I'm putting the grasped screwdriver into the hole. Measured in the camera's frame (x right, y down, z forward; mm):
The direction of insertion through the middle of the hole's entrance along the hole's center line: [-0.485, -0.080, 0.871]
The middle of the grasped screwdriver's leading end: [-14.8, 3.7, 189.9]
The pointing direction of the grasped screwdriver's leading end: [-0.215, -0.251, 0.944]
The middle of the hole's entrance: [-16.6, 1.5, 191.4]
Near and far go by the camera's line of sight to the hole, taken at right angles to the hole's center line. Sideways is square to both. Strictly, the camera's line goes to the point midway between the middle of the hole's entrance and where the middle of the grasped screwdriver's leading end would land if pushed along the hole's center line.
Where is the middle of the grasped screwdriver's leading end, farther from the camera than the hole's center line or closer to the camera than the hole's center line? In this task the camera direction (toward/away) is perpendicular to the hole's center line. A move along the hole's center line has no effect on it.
Farther

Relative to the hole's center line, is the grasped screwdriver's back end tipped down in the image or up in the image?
Down

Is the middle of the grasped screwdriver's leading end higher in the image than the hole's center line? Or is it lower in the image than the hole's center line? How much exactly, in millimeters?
Lower, 1.8 mm

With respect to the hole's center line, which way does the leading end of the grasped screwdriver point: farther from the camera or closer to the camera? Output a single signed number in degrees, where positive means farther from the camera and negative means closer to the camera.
14
